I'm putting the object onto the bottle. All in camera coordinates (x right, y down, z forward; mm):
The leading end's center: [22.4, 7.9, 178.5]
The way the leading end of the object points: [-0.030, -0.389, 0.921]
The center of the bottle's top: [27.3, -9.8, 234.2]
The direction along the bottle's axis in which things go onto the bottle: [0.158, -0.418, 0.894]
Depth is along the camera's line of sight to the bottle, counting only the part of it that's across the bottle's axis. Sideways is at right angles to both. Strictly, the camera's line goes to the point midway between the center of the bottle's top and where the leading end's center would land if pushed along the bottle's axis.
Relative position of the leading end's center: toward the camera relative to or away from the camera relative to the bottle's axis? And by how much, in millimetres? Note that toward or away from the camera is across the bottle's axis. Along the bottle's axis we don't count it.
toward, 7.8 mm
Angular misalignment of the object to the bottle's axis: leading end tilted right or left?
left
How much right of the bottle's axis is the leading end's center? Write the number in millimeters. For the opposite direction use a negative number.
3.9
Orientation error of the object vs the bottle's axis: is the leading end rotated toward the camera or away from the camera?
away
